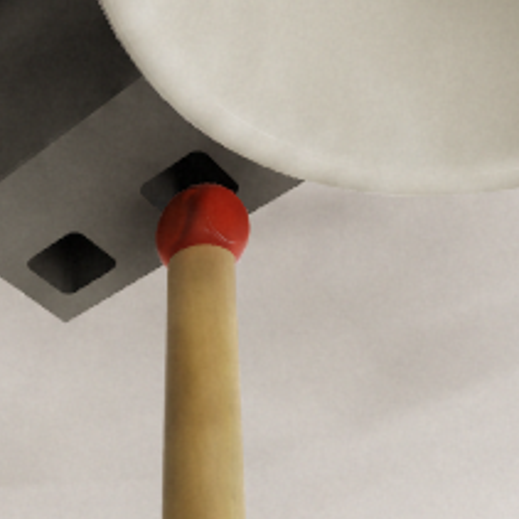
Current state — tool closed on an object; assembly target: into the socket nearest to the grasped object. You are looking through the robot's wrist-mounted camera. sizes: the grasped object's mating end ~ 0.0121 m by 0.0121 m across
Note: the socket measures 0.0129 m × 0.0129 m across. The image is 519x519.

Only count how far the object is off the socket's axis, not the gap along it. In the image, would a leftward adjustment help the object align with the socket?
Yes
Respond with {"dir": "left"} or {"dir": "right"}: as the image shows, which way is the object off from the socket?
{"dir": "right"}
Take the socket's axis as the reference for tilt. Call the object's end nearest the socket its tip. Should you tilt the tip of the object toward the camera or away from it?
away
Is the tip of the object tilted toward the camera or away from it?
toward
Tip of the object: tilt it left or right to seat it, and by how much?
Left by 2.6°
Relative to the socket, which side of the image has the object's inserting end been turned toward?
Right
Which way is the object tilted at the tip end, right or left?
Right
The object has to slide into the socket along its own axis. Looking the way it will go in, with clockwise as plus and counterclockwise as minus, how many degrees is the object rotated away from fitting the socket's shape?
-13.8°
